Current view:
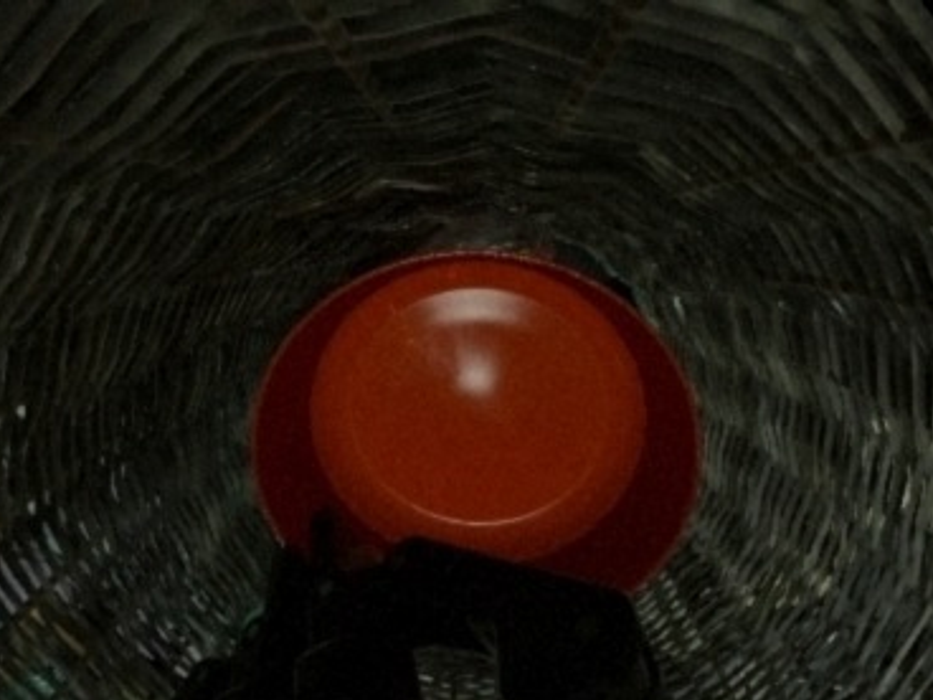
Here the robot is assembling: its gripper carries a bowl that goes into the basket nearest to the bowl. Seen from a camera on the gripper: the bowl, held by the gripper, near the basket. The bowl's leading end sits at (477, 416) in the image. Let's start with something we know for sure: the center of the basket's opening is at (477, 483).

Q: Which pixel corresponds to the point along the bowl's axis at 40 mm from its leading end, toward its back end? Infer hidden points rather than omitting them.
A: (474, 484)
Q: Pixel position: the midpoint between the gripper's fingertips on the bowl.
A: (319, 542)
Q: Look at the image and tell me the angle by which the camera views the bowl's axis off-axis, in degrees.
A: 26 deg
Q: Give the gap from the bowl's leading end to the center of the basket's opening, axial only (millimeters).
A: 6.8 mm
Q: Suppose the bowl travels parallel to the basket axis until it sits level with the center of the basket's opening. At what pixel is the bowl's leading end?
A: (477, 406)
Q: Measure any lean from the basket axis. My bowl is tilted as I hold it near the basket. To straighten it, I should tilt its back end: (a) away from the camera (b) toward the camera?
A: a
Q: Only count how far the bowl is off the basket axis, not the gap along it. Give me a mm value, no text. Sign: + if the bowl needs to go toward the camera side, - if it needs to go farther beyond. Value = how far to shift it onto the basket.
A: -31.7
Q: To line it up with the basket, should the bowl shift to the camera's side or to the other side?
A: the other side
